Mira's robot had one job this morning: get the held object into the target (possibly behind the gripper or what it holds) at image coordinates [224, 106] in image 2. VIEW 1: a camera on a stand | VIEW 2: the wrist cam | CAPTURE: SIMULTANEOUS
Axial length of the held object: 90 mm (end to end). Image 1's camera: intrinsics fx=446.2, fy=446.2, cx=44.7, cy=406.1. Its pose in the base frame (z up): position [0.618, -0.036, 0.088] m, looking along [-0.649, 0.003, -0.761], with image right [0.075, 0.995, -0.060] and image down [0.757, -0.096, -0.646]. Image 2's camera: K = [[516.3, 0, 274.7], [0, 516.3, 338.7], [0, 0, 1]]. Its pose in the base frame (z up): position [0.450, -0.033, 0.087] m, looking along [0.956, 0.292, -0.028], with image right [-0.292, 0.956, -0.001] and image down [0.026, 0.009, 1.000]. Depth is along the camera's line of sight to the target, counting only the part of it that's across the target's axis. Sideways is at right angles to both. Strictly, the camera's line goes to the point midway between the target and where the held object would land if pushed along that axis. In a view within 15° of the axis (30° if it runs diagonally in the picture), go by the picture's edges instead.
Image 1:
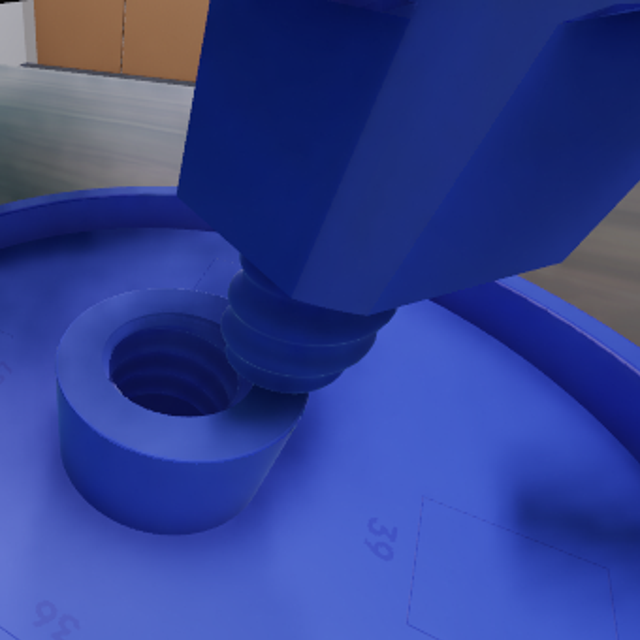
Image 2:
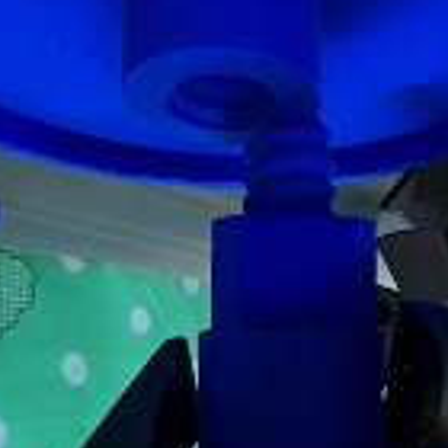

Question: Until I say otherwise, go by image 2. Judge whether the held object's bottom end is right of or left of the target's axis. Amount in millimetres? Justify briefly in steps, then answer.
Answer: Leading end at [288, 124], target at [224, 106]
Gap along the axis ≈ 0.7 mm
Pushed straight in, it lands at [288, 122]
Its miss has a component of 64.4 px right
Scale that way ≈ 4.35 px/mm
Offset = 64.4 / 4.35 = 14.8 mm
So: right, 14.8 mm
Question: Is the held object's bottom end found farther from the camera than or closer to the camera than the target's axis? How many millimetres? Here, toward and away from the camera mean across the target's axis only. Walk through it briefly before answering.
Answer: Image 2: leading end at [288, 124], target at [224, 106]
Image 1: leading end at [277, 360], target at [178, 360]
Let g be the gap along the axis, d the offset away from image 2's camera, and s the offset to the right in image 2
s ≈ 14.8 mm
In image 2 it looks 3.3 mm out along the axis: 0.9 g + 0.43 d - 0.03 s = 3.3
In image 1 it looks 3.0 mm out along the axis: 0.73 g - 0.53 d + 0.42 s = 3.0
Solving: g = 0.8 mm, d = 7.1 mm
So: farther, 7.1 mm
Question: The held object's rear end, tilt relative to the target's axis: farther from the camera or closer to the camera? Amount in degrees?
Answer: farther, 1°
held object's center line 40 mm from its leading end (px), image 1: [411, 83]
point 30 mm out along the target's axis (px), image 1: [218, 188]
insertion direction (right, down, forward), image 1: [0.06, 0.65, 0.76]
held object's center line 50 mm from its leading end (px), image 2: [289, 335]
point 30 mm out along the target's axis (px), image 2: [223, 240]
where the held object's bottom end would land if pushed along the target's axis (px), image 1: [276, 363]
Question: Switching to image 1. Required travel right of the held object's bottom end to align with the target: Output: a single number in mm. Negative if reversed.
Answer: -15.4
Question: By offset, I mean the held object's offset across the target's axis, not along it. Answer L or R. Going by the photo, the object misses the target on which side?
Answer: R
